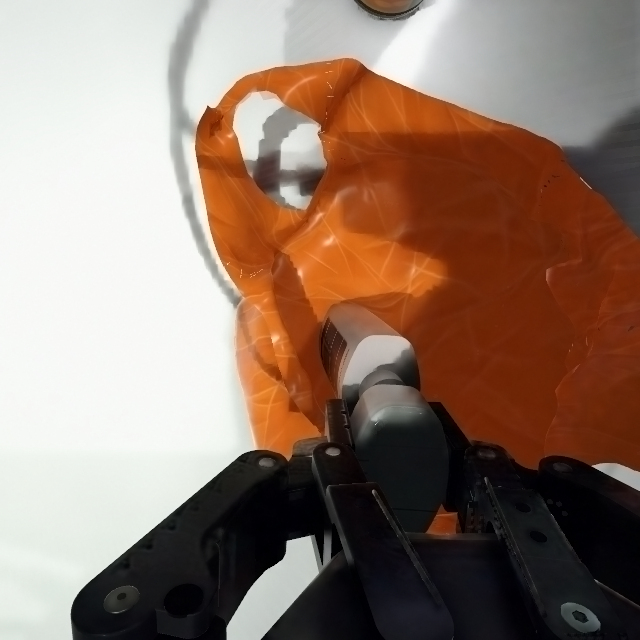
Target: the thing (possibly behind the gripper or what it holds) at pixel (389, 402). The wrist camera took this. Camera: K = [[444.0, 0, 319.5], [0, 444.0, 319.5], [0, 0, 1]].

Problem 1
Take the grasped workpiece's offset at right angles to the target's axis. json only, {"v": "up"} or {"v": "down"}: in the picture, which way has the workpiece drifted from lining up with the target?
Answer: {"v": "down"}

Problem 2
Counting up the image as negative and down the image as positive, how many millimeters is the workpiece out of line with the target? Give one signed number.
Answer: +12.5 mm

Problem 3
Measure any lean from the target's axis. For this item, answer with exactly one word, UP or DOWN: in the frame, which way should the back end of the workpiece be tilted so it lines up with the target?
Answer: UP

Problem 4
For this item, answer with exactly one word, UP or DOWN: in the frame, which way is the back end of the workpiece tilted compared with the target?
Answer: DOWN

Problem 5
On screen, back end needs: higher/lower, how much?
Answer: Higher, 2°

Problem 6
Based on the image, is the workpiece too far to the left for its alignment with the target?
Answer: Yes

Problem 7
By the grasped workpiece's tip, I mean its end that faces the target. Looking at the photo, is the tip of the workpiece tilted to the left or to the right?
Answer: To the right.
